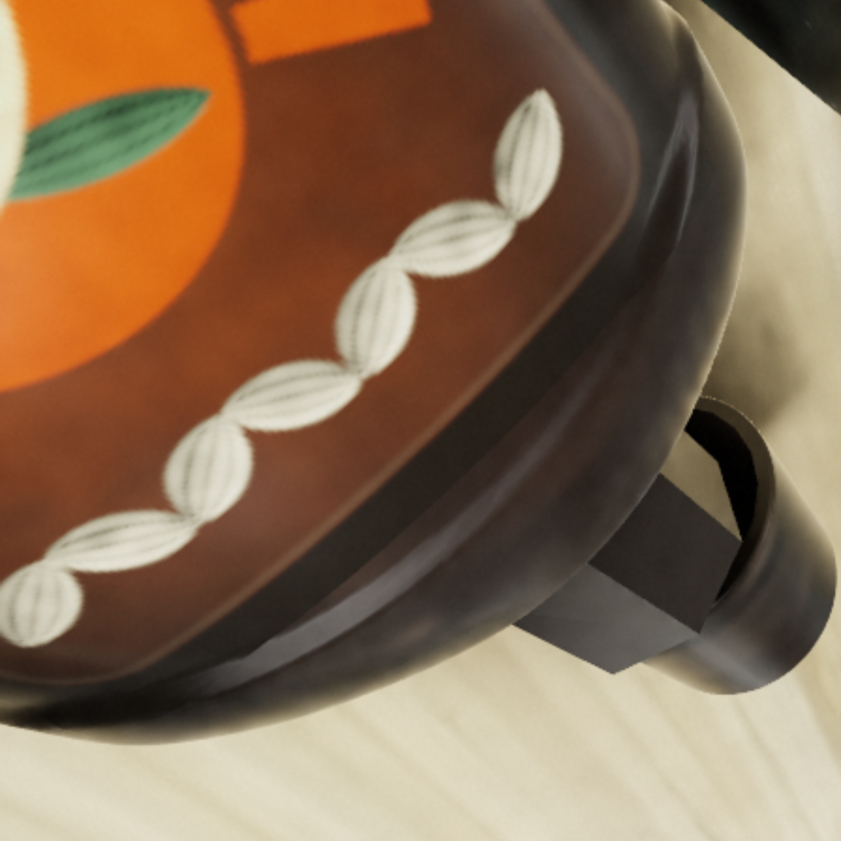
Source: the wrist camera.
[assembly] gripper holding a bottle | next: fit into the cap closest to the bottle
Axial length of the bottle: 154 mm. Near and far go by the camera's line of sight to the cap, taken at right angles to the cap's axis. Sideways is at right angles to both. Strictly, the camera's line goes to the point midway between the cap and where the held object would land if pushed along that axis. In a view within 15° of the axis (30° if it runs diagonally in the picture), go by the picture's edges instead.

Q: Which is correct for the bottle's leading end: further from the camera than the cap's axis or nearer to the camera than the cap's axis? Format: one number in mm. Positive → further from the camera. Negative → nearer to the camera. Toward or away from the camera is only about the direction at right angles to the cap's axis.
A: -7
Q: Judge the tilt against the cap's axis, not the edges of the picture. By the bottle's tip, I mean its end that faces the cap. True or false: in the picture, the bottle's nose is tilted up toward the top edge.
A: True
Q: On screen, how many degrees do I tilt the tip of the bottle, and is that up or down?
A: 2.6°, down
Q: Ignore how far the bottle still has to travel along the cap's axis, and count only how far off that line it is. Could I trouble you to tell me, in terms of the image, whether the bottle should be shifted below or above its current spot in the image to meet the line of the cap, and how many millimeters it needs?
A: Above, 5 mm
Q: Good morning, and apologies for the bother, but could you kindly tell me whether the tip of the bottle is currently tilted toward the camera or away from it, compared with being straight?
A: Away
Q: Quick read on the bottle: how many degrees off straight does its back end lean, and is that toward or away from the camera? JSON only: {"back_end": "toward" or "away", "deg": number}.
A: {"back_end": "toward", "deg": 1.8}
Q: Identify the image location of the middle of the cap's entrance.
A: (650, 508)
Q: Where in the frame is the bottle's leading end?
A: (631, 549)
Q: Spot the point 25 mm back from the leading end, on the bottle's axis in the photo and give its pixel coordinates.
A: (493, 453)
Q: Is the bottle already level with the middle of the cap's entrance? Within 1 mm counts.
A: no
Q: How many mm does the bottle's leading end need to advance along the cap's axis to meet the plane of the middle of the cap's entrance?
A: 7 mm
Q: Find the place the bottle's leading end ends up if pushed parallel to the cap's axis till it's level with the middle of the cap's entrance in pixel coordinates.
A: (661, 574)
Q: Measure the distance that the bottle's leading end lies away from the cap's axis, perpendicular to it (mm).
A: 9
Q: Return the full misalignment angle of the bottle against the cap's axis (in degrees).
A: 3.2
